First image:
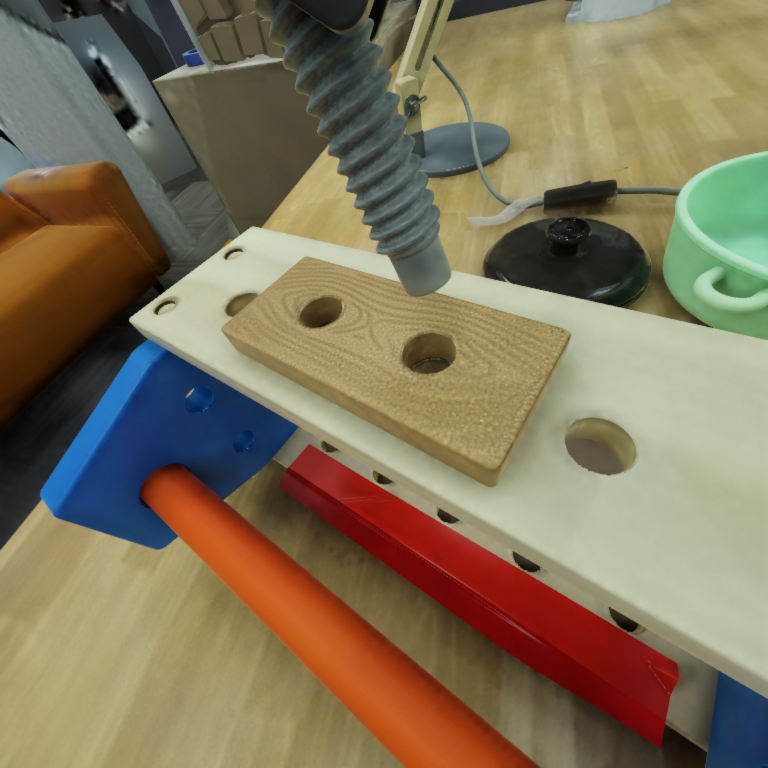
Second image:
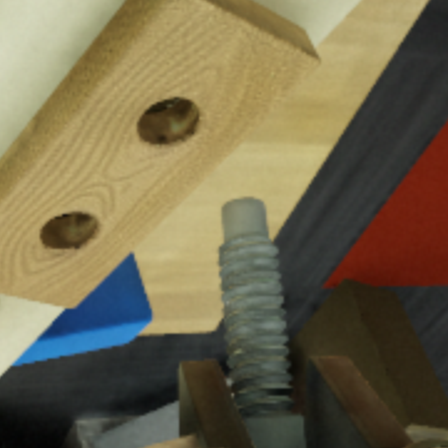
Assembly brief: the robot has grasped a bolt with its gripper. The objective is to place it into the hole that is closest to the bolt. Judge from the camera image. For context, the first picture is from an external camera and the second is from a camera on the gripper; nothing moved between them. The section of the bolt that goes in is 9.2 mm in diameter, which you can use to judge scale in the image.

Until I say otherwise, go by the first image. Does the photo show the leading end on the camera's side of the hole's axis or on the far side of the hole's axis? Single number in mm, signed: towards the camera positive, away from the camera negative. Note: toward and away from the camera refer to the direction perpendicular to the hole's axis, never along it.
7.3
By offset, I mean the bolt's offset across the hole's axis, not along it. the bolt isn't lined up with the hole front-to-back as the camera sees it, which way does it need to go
back, away from the camera
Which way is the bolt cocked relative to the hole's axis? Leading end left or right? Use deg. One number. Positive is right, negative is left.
15.3
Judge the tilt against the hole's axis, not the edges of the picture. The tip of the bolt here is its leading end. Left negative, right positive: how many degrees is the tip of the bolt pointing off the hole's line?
15.3°
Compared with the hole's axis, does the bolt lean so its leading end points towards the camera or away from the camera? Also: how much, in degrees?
10.4 degrees towards
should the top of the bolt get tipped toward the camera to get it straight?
yes
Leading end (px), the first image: (429, 283)
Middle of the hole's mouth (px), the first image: (428, 351)
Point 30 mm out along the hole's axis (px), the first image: (414, 236)
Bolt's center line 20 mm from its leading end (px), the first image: (377, 160)
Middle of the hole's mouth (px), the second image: (169, 123)
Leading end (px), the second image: (242, 205)
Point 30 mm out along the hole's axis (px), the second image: (212, 237)
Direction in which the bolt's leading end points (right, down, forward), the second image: [-0.05, -0.95, 0.30]
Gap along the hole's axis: 25.2 mm
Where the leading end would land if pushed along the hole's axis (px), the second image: (204, 112)
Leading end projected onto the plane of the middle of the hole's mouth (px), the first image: (438, 373)
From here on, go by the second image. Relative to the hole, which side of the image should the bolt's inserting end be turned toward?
Left
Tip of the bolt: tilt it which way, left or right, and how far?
14.8° to the left
